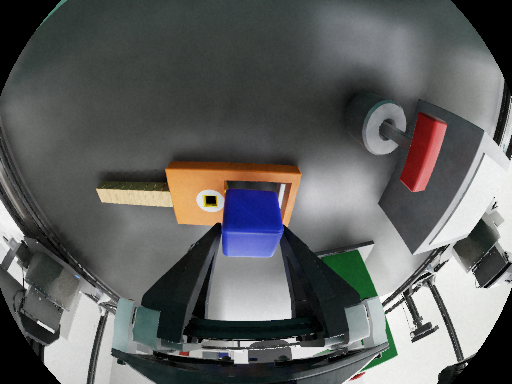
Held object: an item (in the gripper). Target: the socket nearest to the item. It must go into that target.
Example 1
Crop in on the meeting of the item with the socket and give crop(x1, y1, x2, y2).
crop(180, 140, 320, 280)
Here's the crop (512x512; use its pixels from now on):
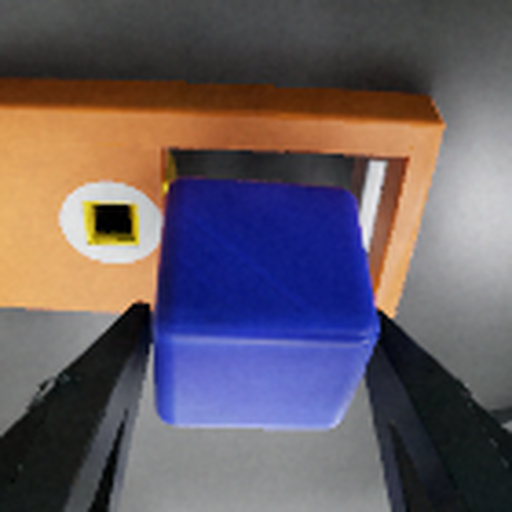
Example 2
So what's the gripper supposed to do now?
Swing the item's rear end 7° towards the camera, pivoting on its leading end. Turn it 3° counterclockwise, as seen from its rear end. Shift the item 5.8 mm right and 2.7 mm away from the camera. Then slide it straight in.
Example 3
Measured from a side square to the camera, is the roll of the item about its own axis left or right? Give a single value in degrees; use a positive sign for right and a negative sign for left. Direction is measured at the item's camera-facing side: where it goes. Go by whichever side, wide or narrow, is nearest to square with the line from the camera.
7
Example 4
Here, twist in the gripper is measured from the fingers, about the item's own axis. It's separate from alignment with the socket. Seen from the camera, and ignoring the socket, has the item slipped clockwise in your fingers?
Yes
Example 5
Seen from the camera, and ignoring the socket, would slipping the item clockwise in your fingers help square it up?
No
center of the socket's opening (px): (278, 230)
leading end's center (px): (254, 236)
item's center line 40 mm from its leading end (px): (259, 387)
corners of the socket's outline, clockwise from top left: (160, 147), (408, 157), (375, 297), (164, 293)
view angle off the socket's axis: 40°
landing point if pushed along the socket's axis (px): (253, 222)
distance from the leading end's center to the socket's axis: 6.4 mm
